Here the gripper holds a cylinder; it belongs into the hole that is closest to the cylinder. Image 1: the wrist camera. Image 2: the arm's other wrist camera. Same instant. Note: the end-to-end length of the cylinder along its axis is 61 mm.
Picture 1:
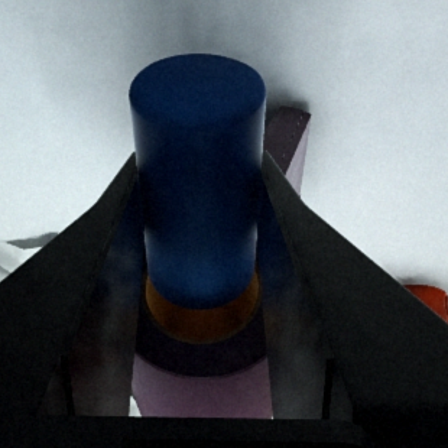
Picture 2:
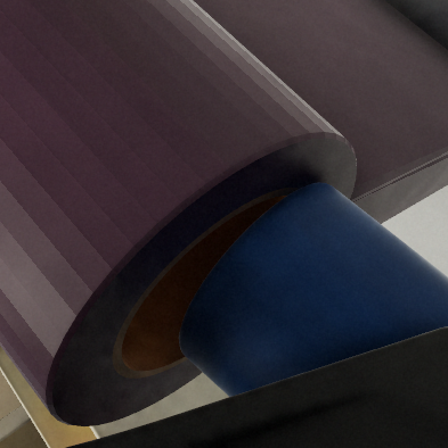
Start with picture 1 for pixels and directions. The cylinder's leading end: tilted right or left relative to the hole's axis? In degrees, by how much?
1 deg left
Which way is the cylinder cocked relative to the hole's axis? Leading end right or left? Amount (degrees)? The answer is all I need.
1 deg left
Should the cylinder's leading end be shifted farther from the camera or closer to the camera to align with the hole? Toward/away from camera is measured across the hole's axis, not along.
closer
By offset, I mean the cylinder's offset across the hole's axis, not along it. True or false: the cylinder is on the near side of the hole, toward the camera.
False
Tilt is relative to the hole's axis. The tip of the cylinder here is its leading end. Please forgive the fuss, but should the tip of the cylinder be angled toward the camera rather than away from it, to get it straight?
No
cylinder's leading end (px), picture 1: [201, 266]
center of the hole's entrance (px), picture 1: [202, 285]
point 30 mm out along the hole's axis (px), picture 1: [199, 218]
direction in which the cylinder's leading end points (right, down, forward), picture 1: [0.03, 0.80, 0.60]
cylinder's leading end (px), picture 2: [256, 266]
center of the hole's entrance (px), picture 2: [219, 286]
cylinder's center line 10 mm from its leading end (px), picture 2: [312, 315]
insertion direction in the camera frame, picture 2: [-0.67, -0.62, 0.40]
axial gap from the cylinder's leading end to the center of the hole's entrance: 1 mm
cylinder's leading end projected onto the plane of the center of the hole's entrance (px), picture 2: [251, 260]
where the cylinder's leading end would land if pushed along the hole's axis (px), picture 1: [201, 268]
